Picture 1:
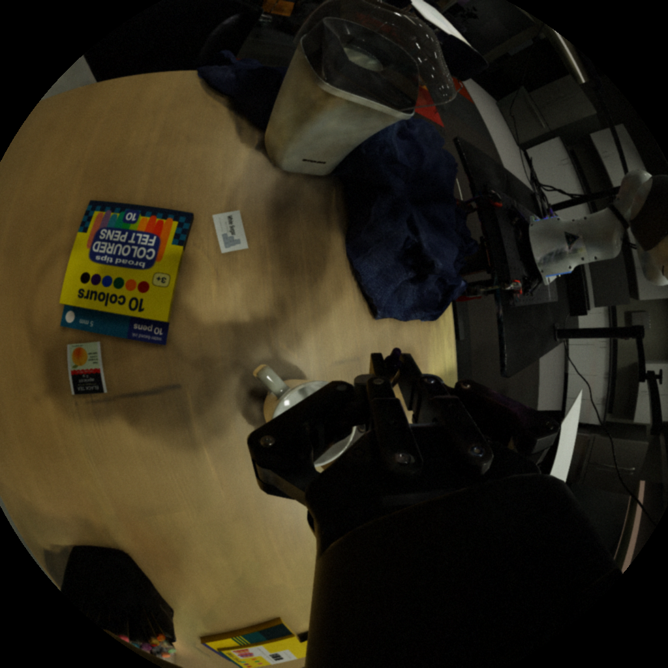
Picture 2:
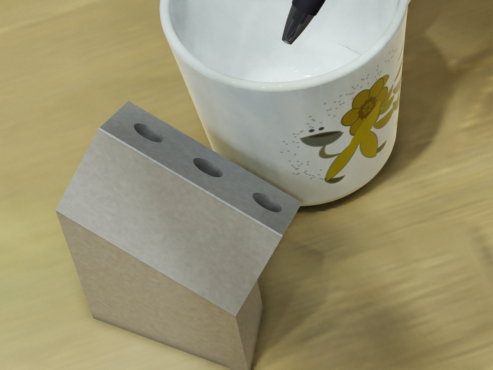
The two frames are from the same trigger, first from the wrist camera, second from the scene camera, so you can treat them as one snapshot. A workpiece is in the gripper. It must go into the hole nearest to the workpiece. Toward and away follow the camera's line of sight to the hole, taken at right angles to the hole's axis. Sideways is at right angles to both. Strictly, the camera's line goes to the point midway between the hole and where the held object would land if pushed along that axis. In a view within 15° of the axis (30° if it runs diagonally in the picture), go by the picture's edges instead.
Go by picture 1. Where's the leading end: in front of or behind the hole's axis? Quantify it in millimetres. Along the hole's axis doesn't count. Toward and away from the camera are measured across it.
behind, 2.2 mm
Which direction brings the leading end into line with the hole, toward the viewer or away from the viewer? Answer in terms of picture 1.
toward
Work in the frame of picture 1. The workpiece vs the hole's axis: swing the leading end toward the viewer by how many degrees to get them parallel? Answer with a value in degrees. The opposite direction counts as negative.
1.2
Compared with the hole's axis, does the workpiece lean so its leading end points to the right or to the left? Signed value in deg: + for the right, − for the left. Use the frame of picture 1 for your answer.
-0.9
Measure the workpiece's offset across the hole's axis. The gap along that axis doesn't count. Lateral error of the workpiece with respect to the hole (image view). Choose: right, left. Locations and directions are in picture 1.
Left
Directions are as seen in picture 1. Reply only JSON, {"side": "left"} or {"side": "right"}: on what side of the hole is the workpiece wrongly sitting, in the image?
{"side": "left"}
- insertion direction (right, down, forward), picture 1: [-0.05, 0.65, 0.76]
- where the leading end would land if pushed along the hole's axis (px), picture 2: x=215, y=168
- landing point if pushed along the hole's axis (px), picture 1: x=354, y=444
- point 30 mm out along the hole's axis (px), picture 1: x=359, y=439
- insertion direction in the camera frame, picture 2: [-0.46, 0.81, 0.36]
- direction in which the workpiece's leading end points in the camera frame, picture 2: [-0.44, 0.82, 0.38]
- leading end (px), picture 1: x=361, y=429
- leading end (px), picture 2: x=286, y=42
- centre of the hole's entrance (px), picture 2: x=207, y=167
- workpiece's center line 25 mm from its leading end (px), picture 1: x=365, y=421
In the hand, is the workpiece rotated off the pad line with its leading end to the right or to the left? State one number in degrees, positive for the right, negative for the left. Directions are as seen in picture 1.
-4.1
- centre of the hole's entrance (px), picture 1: x=356, y=446
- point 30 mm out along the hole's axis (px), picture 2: x=245, y=99
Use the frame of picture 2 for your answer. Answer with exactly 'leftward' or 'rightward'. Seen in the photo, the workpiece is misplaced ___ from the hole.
rightward
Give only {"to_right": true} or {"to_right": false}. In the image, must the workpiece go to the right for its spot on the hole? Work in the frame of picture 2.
{"to_right": false}
